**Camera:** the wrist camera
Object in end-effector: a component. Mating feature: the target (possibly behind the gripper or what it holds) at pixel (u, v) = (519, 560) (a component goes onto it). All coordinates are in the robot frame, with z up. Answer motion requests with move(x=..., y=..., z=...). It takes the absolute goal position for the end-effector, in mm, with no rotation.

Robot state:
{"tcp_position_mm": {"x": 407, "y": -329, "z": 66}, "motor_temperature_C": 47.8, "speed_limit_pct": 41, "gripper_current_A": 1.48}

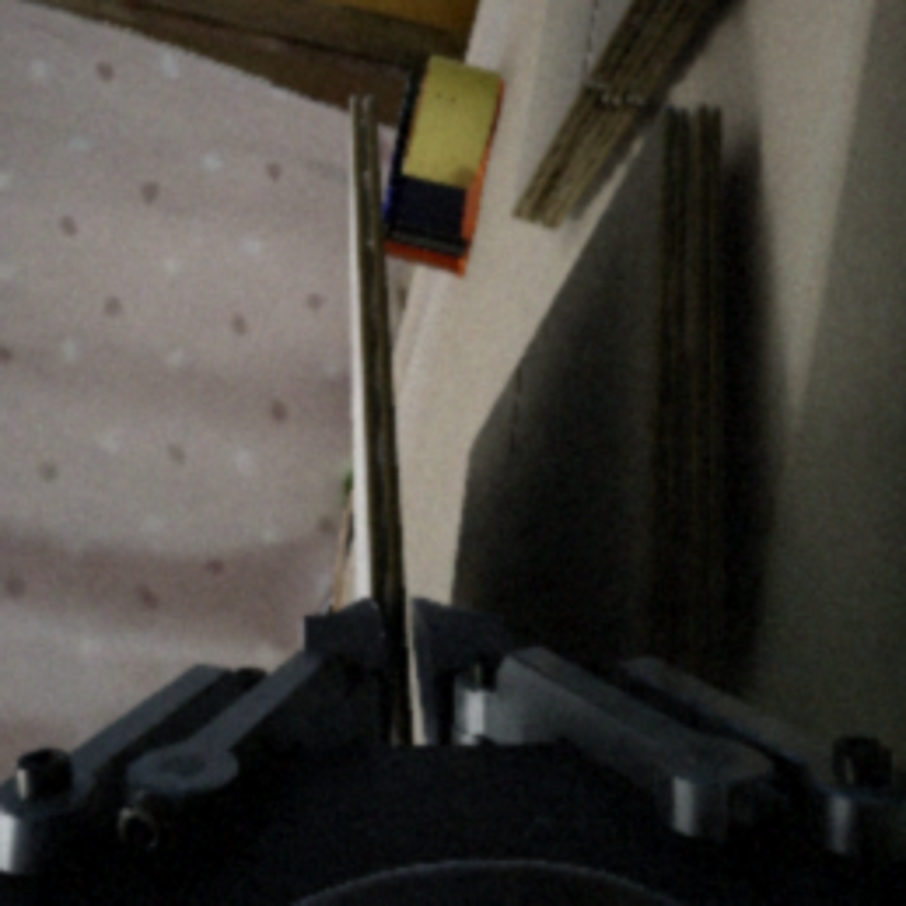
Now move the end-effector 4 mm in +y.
move(x=407, y=-325, z=66)
